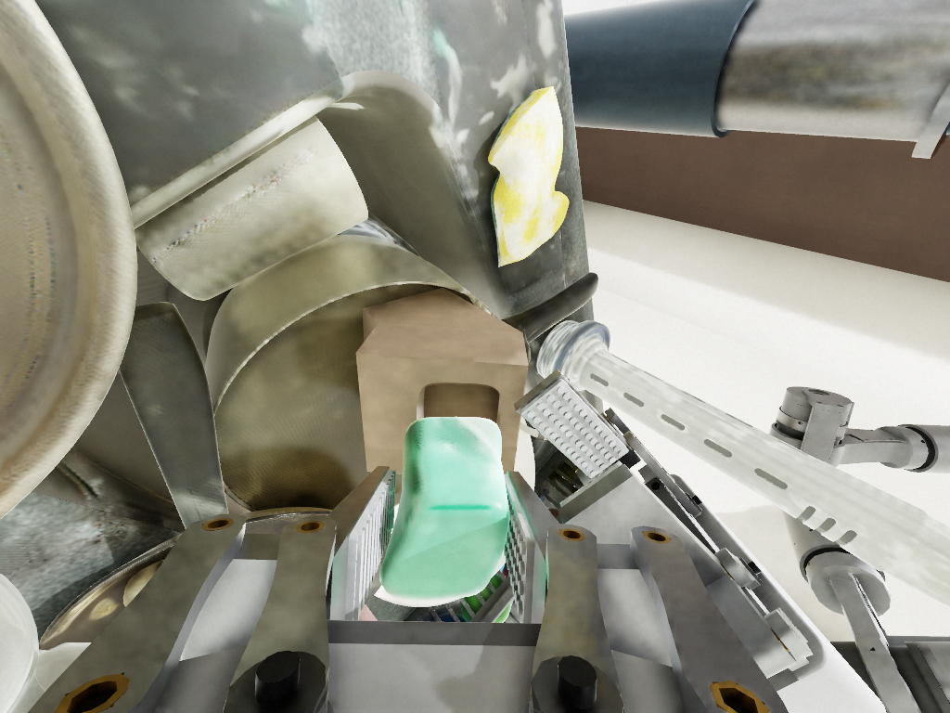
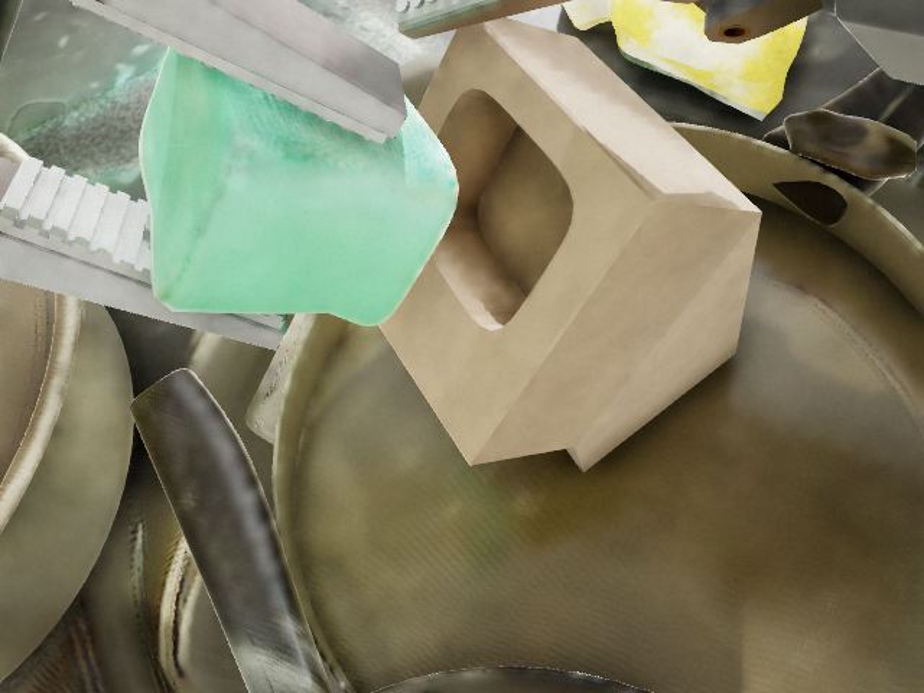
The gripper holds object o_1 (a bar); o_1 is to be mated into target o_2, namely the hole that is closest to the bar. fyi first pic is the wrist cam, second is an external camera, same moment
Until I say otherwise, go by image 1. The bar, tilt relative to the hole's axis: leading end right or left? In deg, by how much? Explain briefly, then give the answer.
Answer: Leading end at [451, 464]
30 mm back along its center line: [447, 521]
If it were straight, that would be at [442, 525]
The difference has a component of 4.5 px right
At about 2.9 px/mm, that's 4.5 / 2.9 = 1.6 mm
Its back end leans asin(1.6 / 30) = 3° that way, so its leading end points left
Final answer: left, 3°
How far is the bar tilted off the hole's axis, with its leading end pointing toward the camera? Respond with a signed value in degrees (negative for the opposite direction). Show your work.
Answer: If it were straight, the bar would be seen about 43° from end-on
It's seen about 39° from end-on
Its back end leans 43 - 39 = 4° toward the camera, so its leading end points away from the camera
Final answer: -4
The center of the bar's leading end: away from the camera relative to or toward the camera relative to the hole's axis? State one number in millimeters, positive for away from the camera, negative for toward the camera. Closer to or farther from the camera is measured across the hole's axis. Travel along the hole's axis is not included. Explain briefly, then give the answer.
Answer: Image 1: leading end at [451, 464], hole at [457, 424]
Image 2: leading end at [373, 195], hole at [482, 209]
Let g be the gap along the axis, d the offset away from image 1's camera, and s the offset to the right in image 1
s ≈ -0.2 mm
In image 1 it looks 16.5 mm out along the axis: 0.61 g + 0.79 d = 16.5
In image 2 it looks 22.4 mm out along the axis: 0.73 g - 0.52 d - 0.44 s = 22.4
Solving: g = 29.3 mm, d = -1.8 mm
Final answer: -1.8
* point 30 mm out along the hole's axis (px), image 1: [451, 468]
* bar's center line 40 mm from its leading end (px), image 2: [189, 160]
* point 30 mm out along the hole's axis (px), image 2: [375, 200]
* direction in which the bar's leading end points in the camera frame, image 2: [0.75, 0.04, 0.66]
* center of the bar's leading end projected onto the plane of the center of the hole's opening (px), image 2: [478, 204]
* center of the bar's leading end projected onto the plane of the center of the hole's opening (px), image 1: [457, 421]
